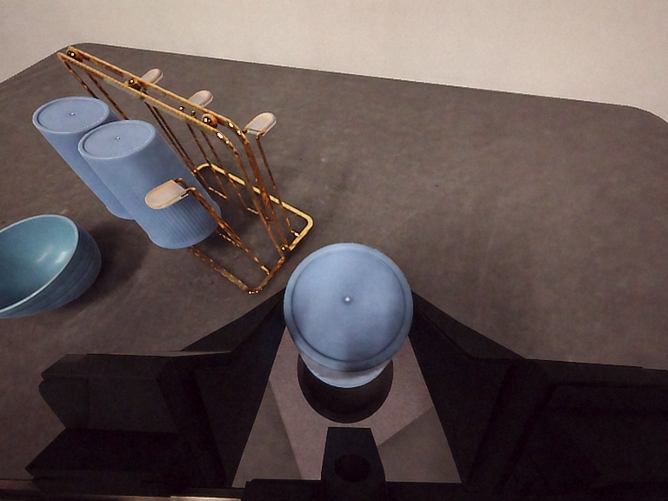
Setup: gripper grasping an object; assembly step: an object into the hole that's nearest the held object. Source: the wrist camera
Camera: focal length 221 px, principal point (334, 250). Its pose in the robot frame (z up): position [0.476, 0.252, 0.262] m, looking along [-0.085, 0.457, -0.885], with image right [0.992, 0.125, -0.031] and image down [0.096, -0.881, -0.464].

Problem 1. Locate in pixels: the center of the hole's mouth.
(344, 363)
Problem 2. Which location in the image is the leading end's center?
(345, 330)
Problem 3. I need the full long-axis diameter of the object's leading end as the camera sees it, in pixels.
103
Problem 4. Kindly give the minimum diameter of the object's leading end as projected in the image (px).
96
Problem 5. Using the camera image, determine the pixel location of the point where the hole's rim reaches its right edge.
(393, 363)
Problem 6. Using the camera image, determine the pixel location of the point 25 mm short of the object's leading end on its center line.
(345, 326)
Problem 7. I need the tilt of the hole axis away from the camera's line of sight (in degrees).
1
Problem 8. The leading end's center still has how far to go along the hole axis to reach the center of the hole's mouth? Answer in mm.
Hard to tell when looking along the axis: roughly 13 to 36 mm. A side view would help.
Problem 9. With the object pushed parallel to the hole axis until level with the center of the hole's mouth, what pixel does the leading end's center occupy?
(345, 333)
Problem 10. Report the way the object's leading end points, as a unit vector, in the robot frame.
[0.01, 0.01, -1.00]
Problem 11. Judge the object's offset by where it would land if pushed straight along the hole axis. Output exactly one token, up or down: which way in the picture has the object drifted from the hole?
up
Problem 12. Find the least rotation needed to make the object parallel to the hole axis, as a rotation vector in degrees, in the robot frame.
[-1, 0, 0]
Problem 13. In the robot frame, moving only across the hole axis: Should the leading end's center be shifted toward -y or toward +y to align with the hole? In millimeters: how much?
25.1 mm -y
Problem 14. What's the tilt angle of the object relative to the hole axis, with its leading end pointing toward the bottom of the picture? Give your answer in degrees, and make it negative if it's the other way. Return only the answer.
-1
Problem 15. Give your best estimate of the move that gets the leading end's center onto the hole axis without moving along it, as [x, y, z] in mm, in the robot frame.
[2.4, -25.1, 0.0]
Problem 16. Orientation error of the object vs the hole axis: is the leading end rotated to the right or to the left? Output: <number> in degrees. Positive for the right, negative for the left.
0
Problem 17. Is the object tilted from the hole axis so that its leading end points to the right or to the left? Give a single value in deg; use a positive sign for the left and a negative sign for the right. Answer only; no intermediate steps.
0
